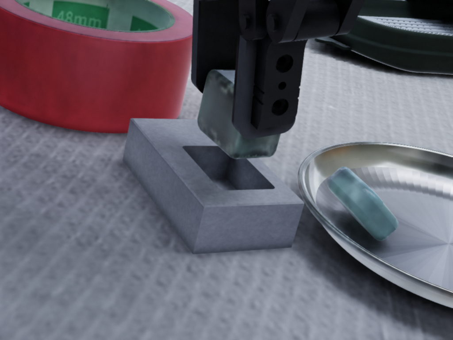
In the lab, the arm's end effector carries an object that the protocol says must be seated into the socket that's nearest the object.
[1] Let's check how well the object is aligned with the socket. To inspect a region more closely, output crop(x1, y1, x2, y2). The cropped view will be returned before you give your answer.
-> crop(160, 90, 330, 260)
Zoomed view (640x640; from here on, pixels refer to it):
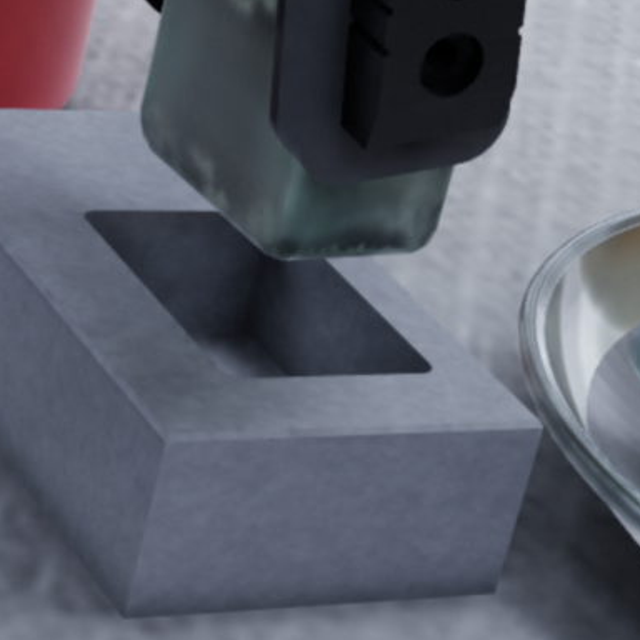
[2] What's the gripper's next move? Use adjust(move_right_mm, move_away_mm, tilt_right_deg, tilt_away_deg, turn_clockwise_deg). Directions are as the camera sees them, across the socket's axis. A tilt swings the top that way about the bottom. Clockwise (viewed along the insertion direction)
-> adjust(-0.1, 0.4, 0, 0, 5)
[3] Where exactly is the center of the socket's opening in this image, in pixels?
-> [253, 289]
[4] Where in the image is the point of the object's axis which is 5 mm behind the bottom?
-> [288, 156]
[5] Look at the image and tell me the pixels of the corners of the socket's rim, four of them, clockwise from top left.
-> [77, 210], [276, 211], [439, 373], [227, 378]
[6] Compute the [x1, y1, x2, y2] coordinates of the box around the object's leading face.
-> [131, 137, 427, 270]
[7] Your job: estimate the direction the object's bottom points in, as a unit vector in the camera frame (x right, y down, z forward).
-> [-0.22, 0.88, 0.42]
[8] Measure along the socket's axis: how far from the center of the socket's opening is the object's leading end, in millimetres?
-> 10 mm
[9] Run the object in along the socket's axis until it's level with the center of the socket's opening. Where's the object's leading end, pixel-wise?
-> [254, 291]
